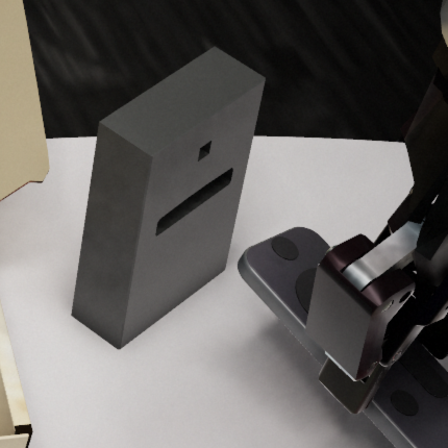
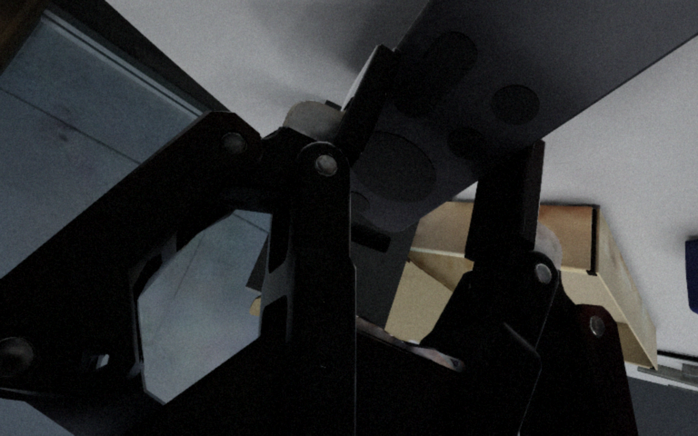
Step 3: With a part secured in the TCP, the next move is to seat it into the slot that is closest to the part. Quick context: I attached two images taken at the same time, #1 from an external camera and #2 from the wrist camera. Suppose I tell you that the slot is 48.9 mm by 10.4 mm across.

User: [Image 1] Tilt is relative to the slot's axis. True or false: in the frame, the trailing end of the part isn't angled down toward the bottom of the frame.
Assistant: False
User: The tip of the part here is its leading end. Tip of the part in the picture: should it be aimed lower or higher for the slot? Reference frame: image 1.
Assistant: lower
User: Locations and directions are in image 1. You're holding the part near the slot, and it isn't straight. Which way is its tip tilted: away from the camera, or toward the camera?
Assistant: toward
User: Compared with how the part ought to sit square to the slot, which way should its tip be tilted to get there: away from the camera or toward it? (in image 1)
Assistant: Away from the camera
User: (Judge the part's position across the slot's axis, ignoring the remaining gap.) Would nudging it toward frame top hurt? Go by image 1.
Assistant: Yes
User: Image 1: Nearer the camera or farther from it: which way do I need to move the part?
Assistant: Nearer the camera.
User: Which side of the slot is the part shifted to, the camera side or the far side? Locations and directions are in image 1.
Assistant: The far side, 6.5 mm.
